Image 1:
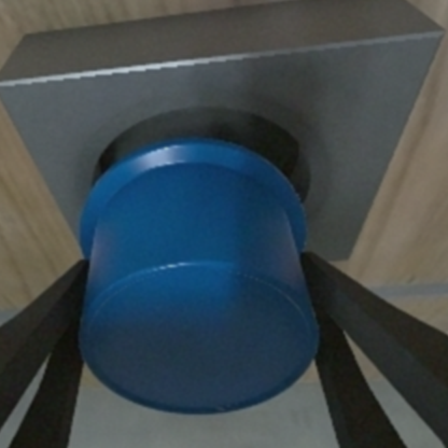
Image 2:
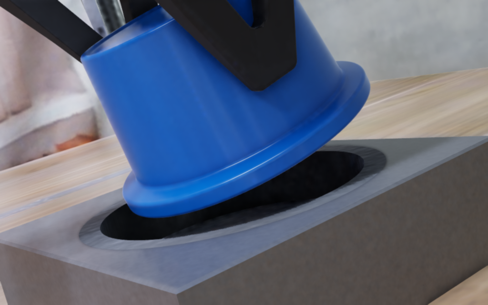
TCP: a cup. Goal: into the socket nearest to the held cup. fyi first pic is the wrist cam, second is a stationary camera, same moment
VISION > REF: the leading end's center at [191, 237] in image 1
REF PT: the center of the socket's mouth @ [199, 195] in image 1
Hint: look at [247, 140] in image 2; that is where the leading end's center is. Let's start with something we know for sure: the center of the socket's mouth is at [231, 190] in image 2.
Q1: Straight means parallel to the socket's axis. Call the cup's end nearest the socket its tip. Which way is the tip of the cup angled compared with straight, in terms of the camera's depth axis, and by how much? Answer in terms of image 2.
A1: Away from the camera, 8°
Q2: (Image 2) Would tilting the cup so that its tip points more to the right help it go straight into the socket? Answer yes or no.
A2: no
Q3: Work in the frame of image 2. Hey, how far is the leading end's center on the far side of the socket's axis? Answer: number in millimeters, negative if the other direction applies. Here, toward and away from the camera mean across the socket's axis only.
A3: 0
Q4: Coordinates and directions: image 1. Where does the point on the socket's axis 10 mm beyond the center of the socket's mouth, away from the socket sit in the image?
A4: [201, 216]
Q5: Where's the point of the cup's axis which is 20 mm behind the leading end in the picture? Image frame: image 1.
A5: [193, 277]
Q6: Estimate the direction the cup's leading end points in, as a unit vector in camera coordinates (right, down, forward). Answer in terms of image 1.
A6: [0.02, -0.48, 0.88]
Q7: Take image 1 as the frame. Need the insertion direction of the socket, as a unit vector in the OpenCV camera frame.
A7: [0.01, -0.70, 0.71]
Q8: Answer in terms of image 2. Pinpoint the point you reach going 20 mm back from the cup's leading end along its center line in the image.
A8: [216, 83]
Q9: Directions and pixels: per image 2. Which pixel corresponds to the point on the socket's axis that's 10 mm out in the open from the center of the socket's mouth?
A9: [223, 159]
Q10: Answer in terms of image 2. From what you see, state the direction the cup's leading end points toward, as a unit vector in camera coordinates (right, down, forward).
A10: [0.45, 0.84, 0.30]
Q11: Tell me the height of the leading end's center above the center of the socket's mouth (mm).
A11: 14
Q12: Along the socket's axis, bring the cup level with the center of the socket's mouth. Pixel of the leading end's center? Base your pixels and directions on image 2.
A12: [257, 183]
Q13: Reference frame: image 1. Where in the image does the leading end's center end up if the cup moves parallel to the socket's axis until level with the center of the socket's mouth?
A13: [189, 208]
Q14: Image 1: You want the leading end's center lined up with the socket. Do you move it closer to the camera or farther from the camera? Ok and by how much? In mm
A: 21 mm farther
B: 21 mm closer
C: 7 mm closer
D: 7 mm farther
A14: C
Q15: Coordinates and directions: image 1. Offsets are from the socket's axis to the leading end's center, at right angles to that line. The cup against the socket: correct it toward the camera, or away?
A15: toward the camera
